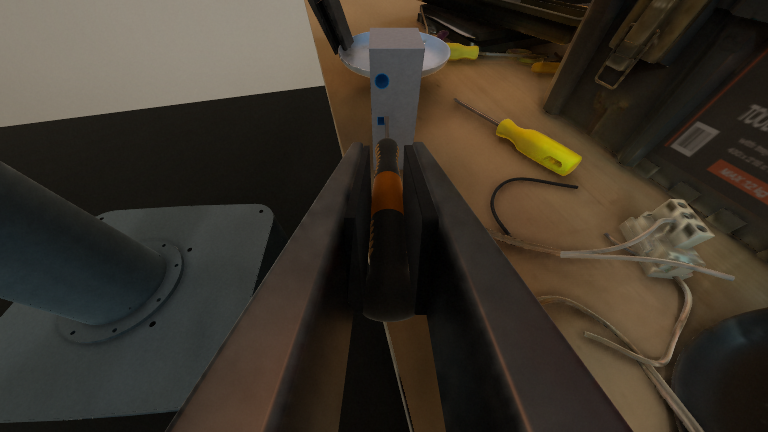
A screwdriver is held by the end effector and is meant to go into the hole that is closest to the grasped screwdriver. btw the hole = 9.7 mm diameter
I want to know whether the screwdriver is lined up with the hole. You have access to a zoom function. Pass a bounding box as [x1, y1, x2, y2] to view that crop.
[330, 50, 430, 150]
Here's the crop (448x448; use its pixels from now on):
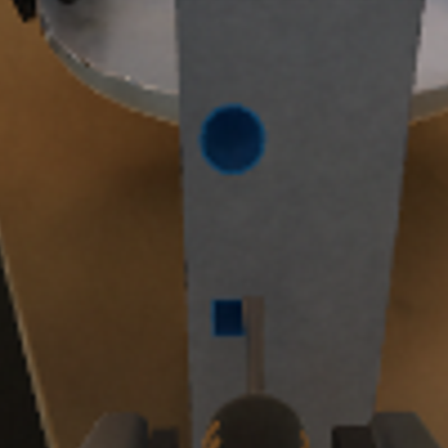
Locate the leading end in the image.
(253, 298)
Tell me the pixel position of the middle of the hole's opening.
(232, 140)
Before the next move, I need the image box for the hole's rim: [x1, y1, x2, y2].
[203, 108, 262, 170]
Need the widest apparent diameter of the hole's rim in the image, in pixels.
63 px
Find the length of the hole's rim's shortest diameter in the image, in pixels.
59 px
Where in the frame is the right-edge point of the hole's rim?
(262, 138)
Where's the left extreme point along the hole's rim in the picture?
(203, 141)
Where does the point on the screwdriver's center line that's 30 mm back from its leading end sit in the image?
(255, 394)
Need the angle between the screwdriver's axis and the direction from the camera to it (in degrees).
23 degrees
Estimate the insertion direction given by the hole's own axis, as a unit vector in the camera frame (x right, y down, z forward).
[-0.02, -0.79, 0.61]
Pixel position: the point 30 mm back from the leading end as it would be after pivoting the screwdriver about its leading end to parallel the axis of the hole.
(259, 420)
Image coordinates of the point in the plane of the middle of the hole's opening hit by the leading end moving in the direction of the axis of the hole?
(247, 190)
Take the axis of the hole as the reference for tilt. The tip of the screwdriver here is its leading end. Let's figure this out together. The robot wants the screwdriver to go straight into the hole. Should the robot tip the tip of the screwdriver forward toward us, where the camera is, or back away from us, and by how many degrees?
Forward toward us, 7 degrees.
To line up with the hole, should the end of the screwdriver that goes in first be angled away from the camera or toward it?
toward
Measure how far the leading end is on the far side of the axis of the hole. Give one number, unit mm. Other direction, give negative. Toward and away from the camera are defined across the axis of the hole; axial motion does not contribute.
8.2
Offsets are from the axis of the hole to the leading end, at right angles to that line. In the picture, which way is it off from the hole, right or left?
right
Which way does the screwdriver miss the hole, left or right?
right
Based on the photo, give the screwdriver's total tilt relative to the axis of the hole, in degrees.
7 degrees
